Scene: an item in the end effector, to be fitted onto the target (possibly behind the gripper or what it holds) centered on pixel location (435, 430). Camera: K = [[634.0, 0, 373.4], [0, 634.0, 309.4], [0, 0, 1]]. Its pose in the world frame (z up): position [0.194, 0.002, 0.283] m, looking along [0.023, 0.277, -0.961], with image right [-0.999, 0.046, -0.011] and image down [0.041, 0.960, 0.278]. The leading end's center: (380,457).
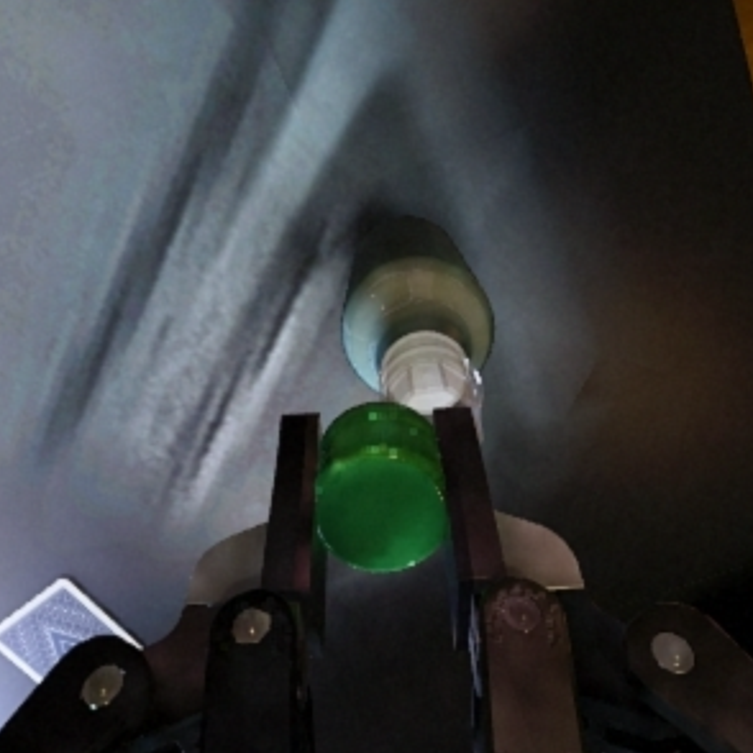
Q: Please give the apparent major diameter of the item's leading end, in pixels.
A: 125 px
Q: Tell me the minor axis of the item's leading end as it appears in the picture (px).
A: 112 px
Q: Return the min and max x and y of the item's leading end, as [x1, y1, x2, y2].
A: [318, 400, 443, 512]
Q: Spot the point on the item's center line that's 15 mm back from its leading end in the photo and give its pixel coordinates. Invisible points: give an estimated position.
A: (381,499)
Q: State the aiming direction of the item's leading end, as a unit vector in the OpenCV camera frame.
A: [0.01, -0.27, 0.96]
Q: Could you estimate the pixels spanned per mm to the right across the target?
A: 4.8
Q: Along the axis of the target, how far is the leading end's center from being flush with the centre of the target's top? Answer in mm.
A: 7 mm
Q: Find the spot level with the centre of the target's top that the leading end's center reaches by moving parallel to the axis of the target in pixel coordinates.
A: (380,441)
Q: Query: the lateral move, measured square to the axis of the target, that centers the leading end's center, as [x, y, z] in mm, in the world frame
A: [-11.5, -2.2, 0.0]
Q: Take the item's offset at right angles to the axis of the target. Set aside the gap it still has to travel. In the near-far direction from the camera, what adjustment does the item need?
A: Move it nearer the camera.
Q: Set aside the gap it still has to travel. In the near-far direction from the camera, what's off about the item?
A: It's too far from the camera.
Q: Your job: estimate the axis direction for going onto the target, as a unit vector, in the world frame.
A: [0.00, 0.00, -1.00]
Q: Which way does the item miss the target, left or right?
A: left
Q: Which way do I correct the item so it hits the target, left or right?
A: right
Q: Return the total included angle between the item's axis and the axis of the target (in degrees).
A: 0.3 deg
